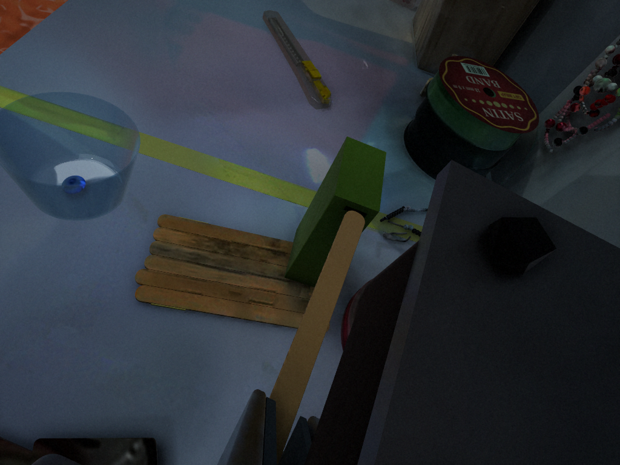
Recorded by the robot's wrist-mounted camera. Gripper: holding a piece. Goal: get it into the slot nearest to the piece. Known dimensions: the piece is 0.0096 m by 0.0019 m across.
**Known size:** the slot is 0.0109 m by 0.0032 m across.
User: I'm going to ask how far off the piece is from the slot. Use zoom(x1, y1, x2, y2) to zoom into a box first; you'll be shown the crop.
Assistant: zoom(300, 190, 410, 300)
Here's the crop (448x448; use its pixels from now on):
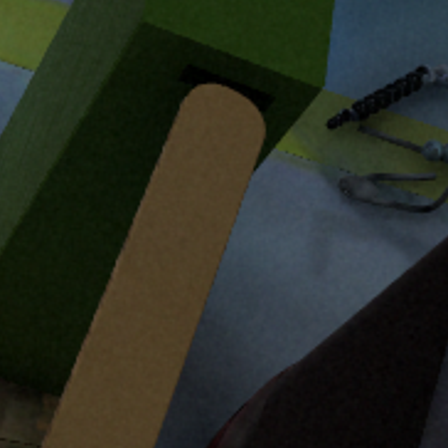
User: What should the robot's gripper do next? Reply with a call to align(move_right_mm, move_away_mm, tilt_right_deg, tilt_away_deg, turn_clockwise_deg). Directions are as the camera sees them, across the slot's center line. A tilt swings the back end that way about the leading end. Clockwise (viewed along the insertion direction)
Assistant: align(-0.8, 4.1, 9, 3, -1)
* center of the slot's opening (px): [226, 88]
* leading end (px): [232, 95]
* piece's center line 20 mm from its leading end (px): [179, 234]
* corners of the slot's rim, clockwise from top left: [187, 63], [276, 97], [264, 112], [176, 80]
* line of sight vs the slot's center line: 50°
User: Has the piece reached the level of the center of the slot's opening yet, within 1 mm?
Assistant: no
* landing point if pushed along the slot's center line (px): [237, 66]
